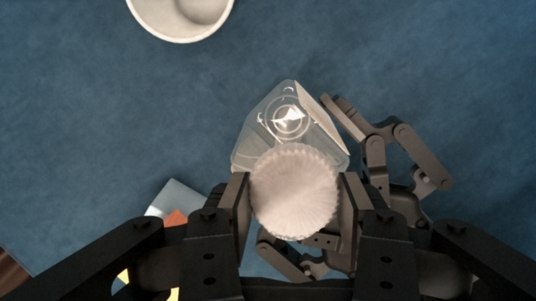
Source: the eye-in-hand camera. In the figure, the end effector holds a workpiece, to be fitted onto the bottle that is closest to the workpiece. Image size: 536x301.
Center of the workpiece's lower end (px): (293, 184)
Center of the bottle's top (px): (292, 211)
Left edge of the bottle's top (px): (259, 213)
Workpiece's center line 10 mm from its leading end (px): (293, 191)
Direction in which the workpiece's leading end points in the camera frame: [0.06, -0.21, 0.98]
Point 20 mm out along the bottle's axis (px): (293, 234)
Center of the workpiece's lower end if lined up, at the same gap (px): (292, 221)
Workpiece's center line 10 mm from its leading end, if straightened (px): (293, 194)
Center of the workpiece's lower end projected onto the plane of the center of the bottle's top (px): (292, 176)
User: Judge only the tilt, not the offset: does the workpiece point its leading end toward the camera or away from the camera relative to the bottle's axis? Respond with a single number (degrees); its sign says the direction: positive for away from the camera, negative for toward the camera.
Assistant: 6
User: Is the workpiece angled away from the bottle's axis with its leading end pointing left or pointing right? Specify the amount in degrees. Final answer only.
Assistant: Right, 1°
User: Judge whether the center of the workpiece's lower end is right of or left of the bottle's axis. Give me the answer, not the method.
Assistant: Right
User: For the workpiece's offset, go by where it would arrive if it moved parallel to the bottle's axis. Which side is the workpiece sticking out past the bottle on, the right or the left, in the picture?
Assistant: right
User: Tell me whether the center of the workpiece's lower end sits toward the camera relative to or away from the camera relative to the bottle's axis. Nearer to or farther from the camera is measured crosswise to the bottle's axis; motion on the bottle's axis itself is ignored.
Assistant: Toward
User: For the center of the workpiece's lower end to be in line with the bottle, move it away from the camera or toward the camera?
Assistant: Away
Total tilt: 6°
